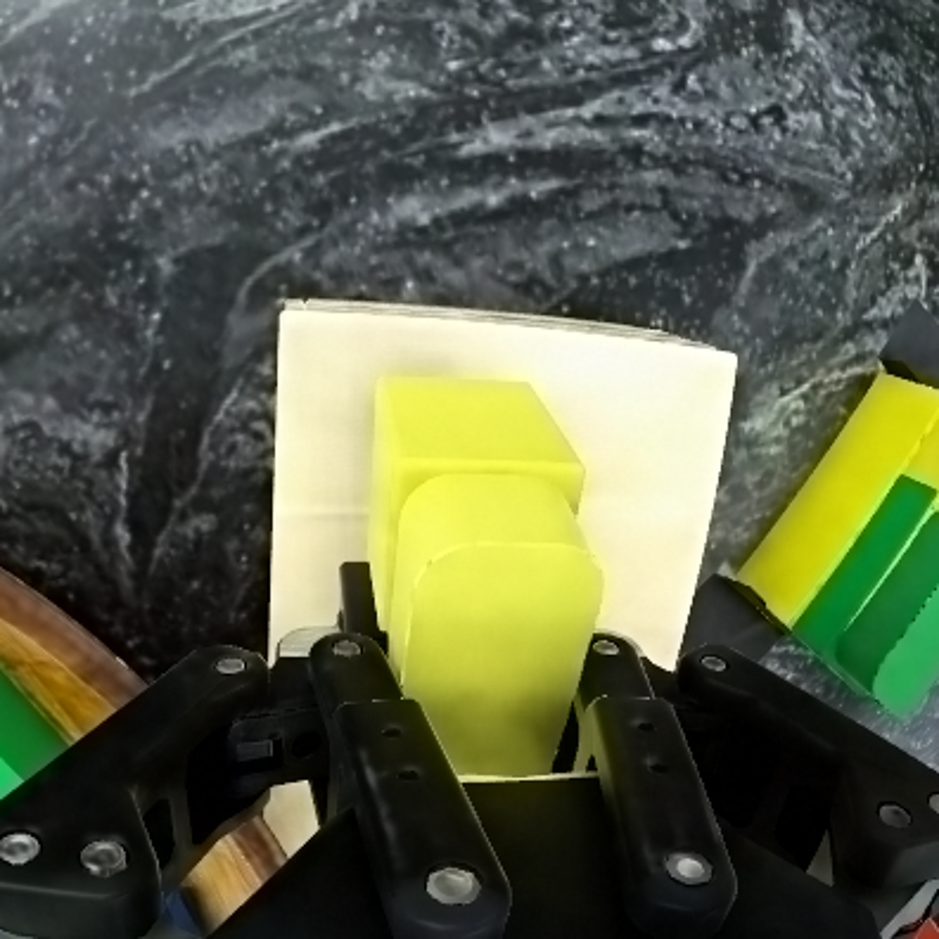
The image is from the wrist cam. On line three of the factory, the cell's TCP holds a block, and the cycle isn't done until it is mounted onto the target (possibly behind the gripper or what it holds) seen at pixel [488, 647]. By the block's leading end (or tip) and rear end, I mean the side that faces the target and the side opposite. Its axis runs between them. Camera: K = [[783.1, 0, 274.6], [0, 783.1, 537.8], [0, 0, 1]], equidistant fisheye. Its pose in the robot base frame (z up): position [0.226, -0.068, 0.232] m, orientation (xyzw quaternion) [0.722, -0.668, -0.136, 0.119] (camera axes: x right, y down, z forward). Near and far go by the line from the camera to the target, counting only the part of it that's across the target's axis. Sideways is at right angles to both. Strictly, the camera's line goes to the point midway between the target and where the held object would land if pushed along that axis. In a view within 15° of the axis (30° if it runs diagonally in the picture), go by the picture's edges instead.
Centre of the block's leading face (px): (434, 578)
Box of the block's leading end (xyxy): [353, 375, 532, 727]
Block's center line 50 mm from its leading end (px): (466, 739)
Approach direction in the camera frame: [0.04, -0.35, 0.93]
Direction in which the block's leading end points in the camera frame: [0.05, -0.52, 0.85]
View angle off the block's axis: 35 degrees
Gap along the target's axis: 10.4 mm
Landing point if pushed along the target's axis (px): (428, 560)
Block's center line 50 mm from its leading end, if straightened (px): (477, 696)
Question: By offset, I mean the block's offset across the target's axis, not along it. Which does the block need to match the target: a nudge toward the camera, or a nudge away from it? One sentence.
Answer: It needs a nudge away from the camera.
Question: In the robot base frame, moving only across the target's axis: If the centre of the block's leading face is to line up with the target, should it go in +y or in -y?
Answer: -y
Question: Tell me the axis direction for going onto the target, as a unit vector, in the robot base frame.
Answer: [0.00, 0.00, -1.00]
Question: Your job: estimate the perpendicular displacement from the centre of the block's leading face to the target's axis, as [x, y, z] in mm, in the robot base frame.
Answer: [-22.3, -19.1, 0.0]
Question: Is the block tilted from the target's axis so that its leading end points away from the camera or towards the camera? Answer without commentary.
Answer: Towards
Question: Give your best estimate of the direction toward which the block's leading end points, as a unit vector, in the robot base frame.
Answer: [0.19, 0.00, -0.98]
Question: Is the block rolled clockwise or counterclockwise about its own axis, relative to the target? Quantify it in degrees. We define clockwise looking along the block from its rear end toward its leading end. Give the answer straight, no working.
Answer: Counterclockwise, 2 degrees
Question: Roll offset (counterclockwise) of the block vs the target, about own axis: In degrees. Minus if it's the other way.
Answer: 2
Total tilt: 11 degrees
